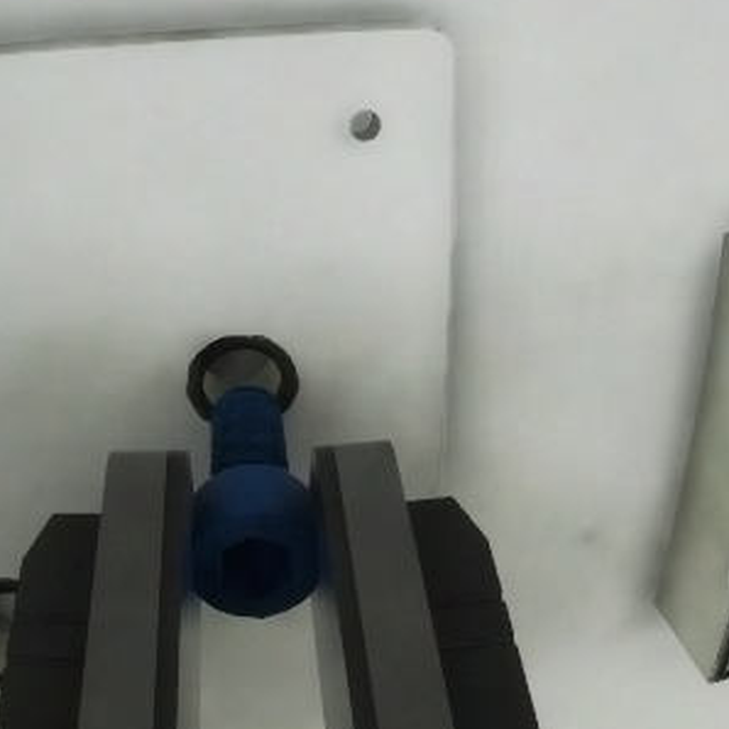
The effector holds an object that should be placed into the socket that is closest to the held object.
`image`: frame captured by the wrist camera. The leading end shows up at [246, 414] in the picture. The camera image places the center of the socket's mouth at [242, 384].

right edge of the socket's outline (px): [281, 376]
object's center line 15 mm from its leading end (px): [250, 487]
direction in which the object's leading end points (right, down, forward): [-0.01, -0.26, 0.97]
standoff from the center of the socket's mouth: 2.2 mm
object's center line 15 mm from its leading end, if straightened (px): [260, 489]
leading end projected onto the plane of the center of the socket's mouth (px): [244, 404]

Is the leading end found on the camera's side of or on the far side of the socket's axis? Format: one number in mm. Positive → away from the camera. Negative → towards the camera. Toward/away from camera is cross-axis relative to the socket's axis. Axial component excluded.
2.8

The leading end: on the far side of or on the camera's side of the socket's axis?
far side

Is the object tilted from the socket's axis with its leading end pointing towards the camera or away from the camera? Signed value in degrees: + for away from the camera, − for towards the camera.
1
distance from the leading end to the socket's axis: 2.8 mm
